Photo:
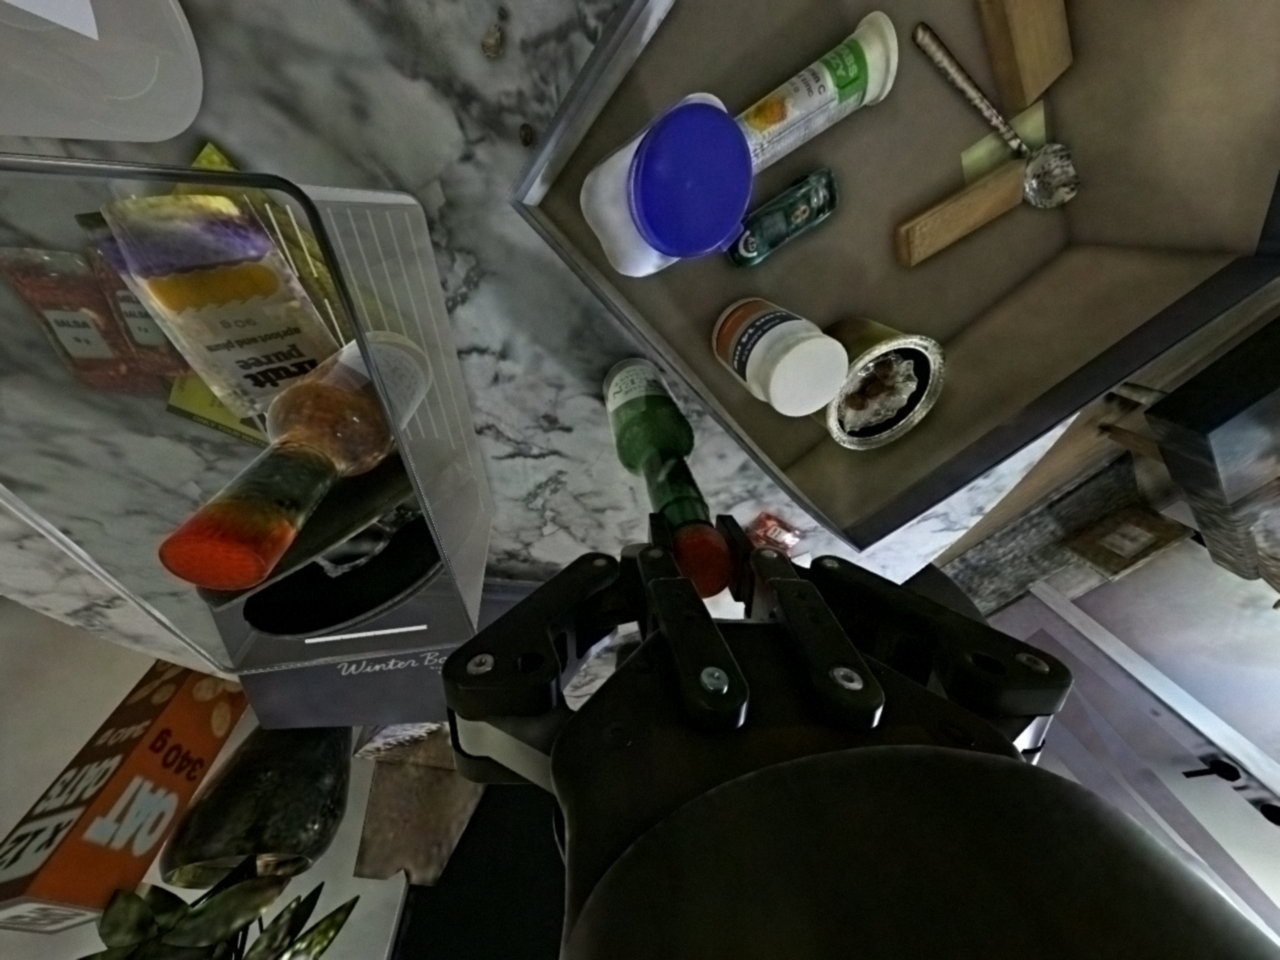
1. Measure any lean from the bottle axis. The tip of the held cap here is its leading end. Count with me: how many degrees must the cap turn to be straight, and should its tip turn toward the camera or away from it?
19 degrees, toward the camera.

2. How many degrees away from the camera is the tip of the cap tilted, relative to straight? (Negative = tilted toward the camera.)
19°

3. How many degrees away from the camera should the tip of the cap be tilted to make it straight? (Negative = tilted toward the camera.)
-19°
